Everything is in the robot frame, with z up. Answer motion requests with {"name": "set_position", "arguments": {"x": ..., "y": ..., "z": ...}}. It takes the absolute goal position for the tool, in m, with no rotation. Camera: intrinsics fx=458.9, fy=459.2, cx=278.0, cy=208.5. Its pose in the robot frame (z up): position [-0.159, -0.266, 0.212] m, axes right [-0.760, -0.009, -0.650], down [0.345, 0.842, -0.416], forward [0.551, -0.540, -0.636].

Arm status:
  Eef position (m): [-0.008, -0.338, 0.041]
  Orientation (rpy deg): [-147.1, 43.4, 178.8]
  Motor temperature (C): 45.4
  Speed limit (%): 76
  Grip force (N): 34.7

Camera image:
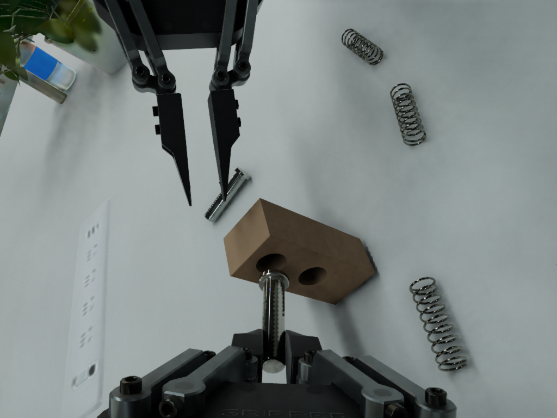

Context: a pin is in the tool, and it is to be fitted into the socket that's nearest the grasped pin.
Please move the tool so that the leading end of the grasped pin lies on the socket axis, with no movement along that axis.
{"name": "set_position", "arguments": {"x": -0.010, "y": -0.339, "z": 0.042}}
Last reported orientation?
[-147.1, 43.4, 178.8]
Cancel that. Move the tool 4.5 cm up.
{"name": "set_position", "arguments": {"x": -0.008, "y": -0.338, "z": 0.086}}
